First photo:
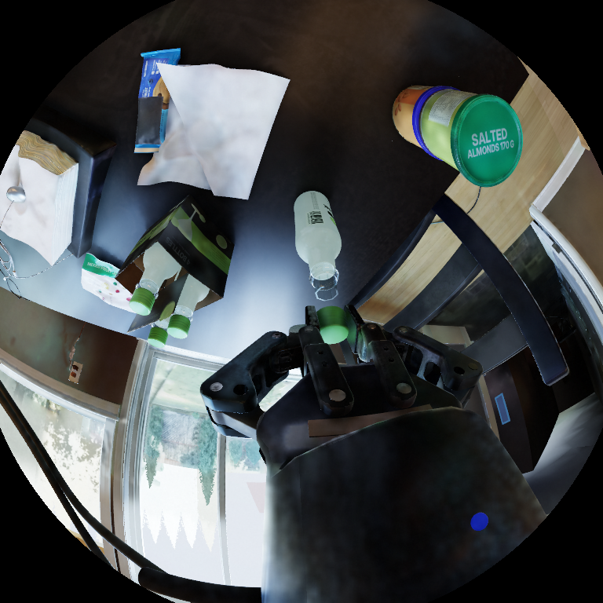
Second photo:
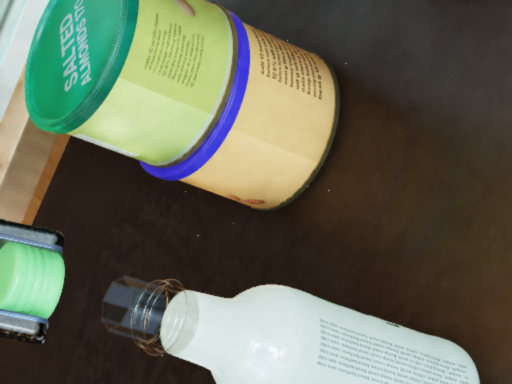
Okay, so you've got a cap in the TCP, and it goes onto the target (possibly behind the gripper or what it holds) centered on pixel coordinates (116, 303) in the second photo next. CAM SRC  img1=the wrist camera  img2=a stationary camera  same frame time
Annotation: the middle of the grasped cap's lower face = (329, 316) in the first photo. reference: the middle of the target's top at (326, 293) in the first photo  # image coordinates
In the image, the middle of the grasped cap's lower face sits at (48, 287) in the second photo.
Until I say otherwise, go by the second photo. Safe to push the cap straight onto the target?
No. Swing the cap's tail end 6° toward the camera, pivoting on its leading end. Move the cap 0.0017 m up in the image and 0.0029 m toward the camera. Then slide it straight on.
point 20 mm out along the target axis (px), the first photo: (329, 312)
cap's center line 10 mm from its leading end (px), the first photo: (331, 326)
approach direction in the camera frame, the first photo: [-0.05, -0.78, 0.62]
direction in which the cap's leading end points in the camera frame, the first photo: [-0.04, -0.72, 0.70]
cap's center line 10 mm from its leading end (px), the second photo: (21, 280)
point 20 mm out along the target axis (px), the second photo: (68, 288)
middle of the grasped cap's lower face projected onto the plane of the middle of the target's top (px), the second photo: (111, 306)
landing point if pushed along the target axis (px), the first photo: (325, 291)

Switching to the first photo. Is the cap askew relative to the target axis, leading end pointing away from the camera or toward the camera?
away

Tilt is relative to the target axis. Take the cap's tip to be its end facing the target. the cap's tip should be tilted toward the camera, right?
yes

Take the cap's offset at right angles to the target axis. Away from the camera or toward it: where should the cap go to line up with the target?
Away from it
